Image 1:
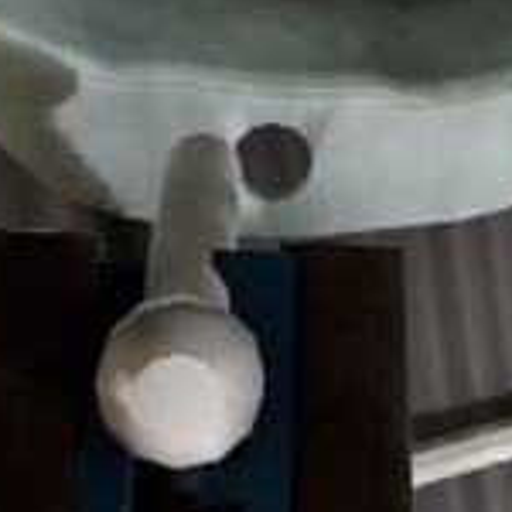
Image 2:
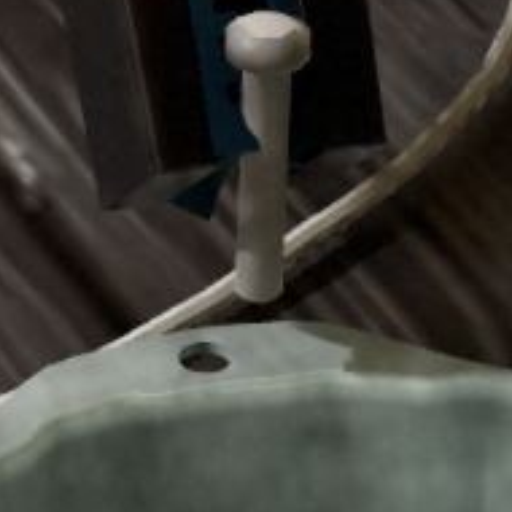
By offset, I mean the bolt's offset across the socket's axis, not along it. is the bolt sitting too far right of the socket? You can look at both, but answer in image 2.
yes
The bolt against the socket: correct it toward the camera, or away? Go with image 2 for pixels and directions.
away
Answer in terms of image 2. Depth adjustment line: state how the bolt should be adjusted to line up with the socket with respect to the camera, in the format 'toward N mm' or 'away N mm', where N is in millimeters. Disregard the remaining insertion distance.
away 1.7 mm
